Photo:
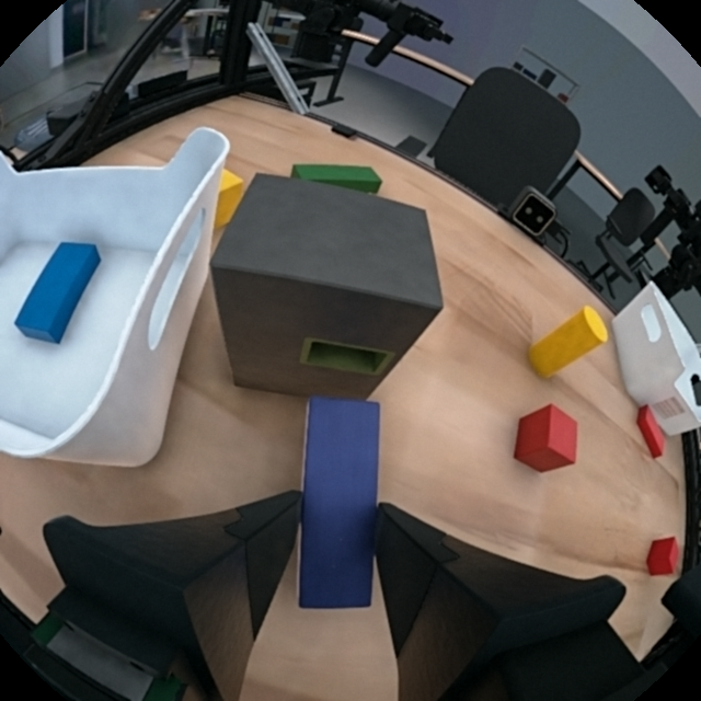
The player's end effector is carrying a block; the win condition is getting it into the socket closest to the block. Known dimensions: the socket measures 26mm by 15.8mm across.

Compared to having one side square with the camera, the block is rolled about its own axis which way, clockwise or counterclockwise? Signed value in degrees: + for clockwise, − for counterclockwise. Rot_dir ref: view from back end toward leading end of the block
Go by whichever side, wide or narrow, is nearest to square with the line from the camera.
9

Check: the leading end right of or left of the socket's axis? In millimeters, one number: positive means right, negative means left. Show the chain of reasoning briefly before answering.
Leading end at (342, 402), socket at (345, 358)
Gap along the axis ≈ 12.2 mm
Pushed straight in, it lands at (344, 373)
Its miss has a component of 0.1 px left
Scale that way ≈ 2.72 px/mm
Offset = 0.1 / 2.72 = 0.0 mm
Final answer: 0.0

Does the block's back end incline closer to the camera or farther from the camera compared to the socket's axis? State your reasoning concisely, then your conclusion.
If it were straight, the block would be seen about 70° from end-on
It's seen about 78° from end-on
Its back end leans 78 - 70 = 8° farther from the camera, so its leading end points closer to the camera
Final answer: farther

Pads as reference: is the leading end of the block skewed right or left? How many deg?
4 degrees left

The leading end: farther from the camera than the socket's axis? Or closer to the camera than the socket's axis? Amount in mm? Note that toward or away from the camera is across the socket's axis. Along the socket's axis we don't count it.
12.1 mm farther

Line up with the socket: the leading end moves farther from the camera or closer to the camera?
closer

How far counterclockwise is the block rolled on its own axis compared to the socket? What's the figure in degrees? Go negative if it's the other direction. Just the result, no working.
3

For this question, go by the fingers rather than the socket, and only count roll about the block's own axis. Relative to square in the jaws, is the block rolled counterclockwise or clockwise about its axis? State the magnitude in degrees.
9 degrees clockwise

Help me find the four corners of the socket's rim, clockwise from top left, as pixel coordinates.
(312, 340), (388, 353), (374, 372), (306, 362)

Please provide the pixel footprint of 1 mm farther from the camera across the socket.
1.4

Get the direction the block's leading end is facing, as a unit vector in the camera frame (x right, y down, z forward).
[0.05, -0.93, 0.37]

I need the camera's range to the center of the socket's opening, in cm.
10.9 cm

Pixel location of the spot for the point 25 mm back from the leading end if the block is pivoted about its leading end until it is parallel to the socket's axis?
(338, 469)
